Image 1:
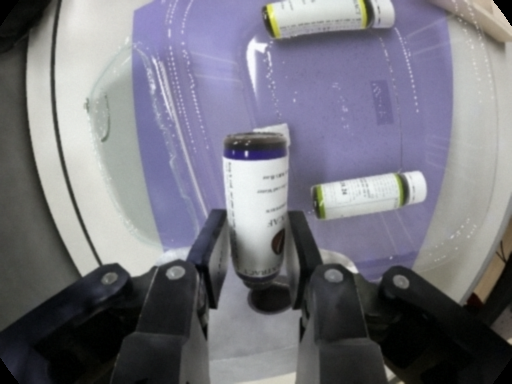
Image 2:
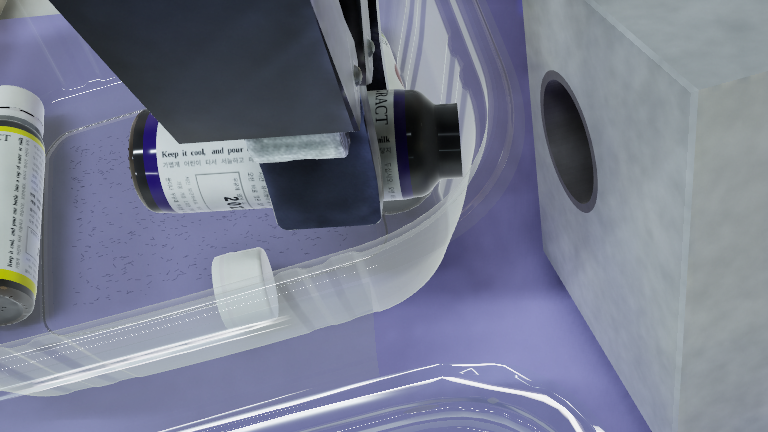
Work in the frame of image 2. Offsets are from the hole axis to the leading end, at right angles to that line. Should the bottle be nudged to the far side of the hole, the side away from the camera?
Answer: Yes

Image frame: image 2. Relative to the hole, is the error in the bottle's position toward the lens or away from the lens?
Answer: Toward the lens

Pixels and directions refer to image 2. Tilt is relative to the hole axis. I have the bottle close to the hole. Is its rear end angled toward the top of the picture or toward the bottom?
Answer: Top

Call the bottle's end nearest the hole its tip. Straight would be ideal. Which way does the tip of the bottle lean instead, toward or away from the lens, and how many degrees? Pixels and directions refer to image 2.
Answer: Toward the lens, 8°

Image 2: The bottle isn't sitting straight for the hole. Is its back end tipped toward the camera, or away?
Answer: Away

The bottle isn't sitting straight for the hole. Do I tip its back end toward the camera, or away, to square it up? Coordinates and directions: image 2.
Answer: Toward

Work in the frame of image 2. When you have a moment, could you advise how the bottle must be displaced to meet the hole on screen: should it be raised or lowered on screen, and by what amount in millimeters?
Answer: Lowered, 6.7 mm

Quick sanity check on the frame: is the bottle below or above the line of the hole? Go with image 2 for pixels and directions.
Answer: Above
